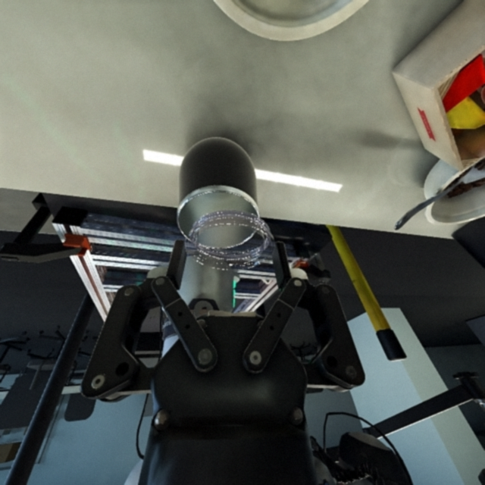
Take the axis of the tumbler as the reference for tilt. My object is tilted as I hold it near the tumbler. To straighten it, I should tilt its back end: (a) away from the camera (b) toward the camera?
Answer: b

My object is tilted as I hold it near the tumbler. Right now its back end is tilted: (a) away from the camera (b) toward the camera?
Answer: a

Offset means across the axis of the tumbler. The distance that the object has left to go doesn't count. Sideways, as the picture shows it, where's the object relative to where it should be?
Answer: Too far right

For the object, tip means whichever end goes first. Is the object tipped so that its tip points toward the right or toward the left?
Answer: Its tip points toward the right.
